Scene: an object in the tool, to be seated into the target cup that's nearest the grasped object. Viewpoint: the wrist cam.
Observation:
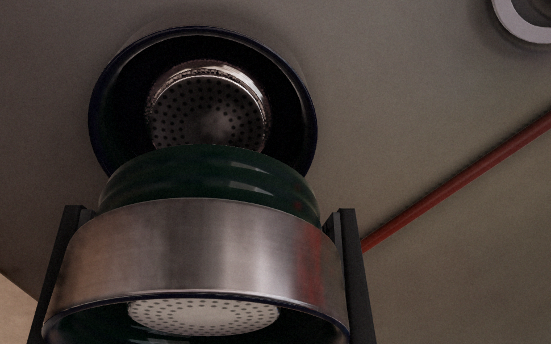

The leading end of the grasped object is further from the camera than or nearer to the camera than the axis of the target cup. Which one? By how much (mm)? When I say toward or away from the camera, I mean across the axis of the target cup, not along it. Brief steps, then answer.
Leading end at [213, 209], target cup at [205, 141]
Gap along the axis ≈ 15.5 mm
Pushed straight in, it lands at [216, 178]
Its miss has a component of 35.6 px further from the camera
Scale that way ≈ 2.69 px/mm
Offset = 35.6 / 2.69 = 13.2 mm
So: further, 13.2 mm

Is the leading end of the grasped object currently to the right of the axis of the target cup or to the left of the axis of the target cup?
right

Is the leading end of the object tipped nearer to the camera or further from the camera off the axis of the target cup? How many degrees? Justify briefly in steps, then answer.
Leading end at [213, 209]
30 mm back along its center line: [204, 316]
If it were straight, that would be at [204, 295]
The difference has a component of 26.9 px further from the camera
At about 2.76 px/mm, that's 26.9 / 2.76 = 9.7 mm
Its back end leans asin(9.7 / 30) = 19° that way, so its leading end points nearer to the camera
So: nearer, 19°

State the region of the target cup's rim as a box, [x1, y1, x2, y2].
[95, 33, 311, 221]

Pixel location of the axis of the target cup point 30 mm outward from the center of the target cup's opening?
[195, 204]

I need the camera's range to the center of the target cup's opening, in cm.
12.3 cm
